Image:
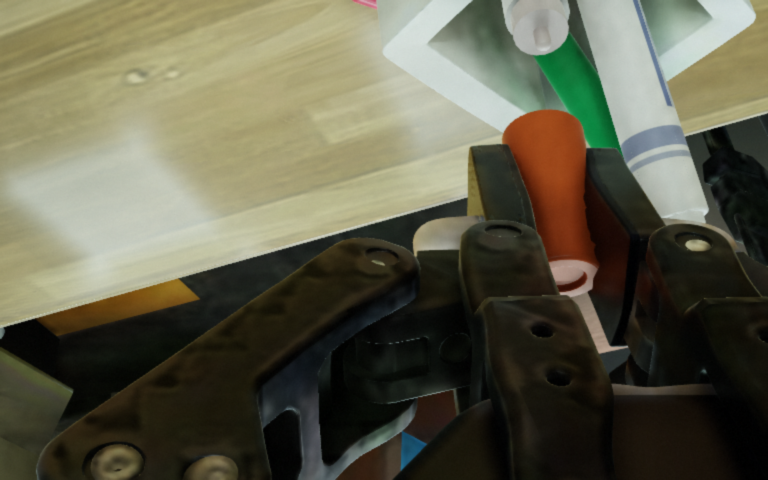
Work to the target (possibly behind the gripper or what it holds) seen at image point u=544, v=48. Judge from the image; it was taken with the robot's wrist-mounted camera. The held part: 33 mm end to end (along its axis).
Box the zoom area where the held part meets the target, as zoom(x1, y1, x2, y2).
zoom(350, 0, 670, 320)
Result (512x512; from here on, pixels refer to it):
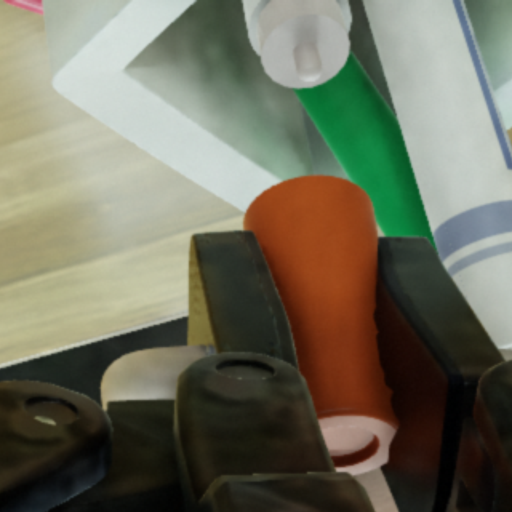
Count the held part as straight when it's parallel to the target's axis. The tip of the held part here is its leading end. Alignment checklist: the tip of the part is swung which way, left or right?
right
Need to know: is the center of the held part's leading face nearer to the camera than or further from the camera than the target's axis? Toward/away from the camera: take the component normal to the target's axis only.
Nearer
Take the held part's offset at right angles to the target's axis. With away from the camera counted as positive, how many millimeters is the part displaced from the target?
-2.6 mm
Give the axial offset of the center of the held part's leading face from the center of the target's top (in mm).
25.6 mm
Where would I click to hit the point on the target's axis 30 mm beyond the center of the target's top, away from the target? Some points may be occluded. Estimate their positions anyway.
(354, 248)
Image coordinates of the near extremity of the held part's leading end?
(297, 175)
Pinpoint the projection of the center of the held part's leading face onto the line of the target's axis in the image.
(347, 220)
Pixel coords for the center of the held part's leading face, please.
(307, 217)
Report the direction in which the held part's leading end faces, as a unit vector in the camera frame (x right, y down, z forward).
[0.00, -0.84, 0.55]
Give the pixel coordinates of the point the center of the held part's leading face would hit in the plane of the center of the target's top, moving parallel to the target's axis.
(274, 72)
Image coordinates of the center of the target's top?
(311, 77)
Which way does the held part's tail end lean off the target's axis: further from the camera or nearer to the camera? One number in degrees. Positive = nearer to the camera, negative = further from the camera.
0
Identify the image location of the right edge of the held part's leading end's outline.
(373, 204)
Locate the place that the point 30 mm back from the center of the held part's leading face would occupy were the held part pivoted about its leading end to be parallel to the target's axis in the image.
(354, 421)
